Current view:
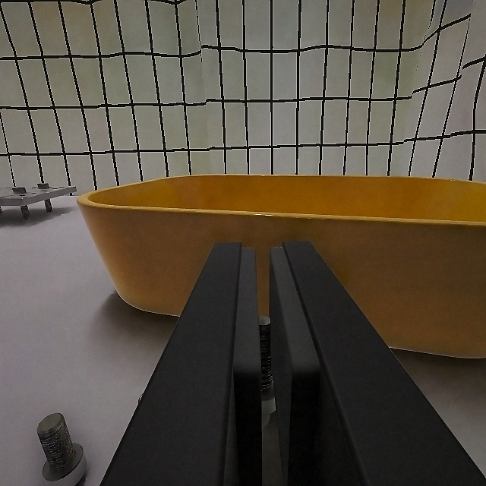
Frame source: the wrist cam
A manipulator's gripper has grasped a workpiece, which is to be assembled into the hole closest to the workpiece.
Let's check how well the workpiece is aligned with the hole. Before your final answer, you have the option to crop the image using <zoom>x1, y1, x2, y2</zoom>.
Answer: <zoom>180, 296, 370, 486</zoom>
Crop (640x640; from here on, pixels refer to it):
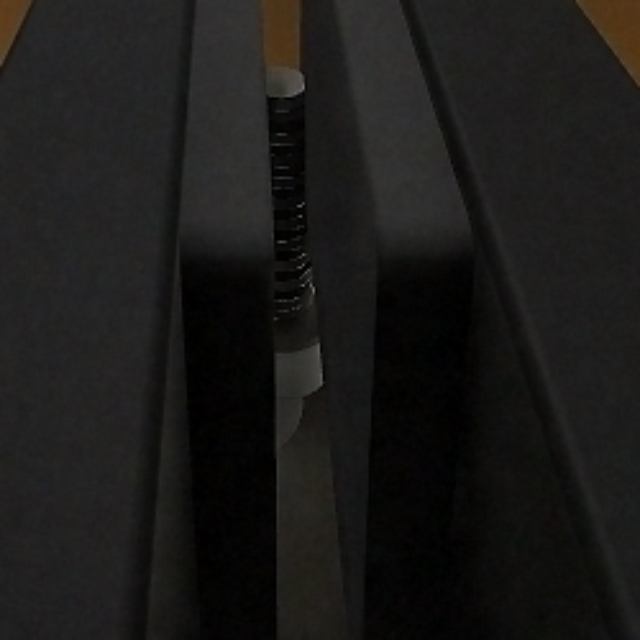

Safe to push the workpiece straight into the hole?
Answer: Not yet. Move the workpiece 3.6 mm left and 2.9 mm closer to the camera. Then slide it straight in.
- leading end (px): [282, 354]
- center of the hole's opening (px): [237, 396]
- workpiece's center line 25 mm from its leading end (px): [281, 94]
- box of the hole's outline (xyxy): [173, 339, 303, 461]
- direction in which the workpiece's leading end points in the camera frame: [0.03, 0.95, 0.32]
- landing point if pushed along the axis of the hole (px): [282, 365]
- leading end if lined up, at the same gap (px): [237, 385]
